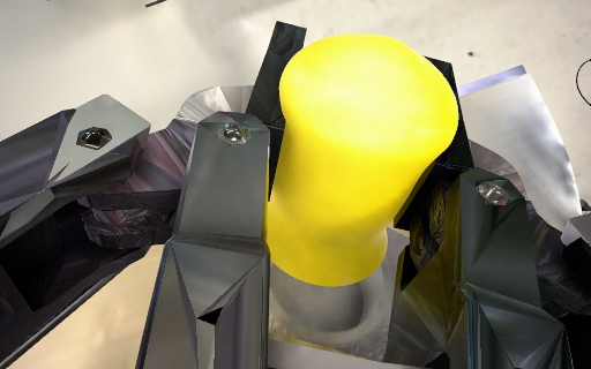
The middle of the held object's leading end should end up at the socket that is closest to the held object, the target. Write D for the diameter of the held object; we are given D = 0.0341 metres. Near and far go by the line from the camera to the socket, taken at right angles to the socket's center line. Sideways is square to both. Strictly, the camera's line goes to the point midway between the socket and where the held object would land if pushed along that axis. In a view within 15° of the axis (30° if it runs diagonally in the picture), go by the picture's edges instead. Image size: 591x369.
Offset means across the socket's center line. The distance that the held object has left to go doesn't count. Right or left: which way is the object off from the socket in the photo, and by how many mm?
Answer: Left, 6.5 mm

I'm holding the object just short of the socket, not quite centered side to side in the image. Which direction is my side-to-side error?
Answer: Leftward.

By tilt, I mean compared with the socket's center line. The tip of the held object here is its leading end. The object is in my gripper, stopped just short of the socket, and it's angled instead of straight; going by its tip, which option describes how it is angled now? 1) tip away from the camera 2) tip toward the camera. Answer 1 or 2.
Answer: 2

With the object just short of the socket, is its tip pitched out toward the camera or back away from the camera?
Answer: Out toward the camera

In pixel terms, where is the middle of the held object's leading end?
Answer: (321, 226)

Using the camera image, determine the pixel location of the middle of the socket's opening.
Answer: (326, 271)

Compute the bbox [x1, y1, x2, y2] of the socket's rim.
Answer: [267, 220, 383, 332]

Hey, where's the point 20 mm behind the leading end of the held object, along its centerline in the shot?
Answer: (341, 171)

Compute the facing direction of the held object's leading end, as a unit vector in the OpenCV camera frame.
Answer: [-0.18, 0.67, 0.72]

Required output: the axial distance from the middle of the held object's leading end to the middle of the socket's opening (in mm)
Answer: 23.8

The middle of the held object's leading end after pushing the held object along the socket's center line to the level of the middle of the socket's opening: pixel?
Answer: (306, 263)

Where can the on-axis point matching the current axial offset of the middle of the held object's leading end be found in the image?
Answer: (345, 236)
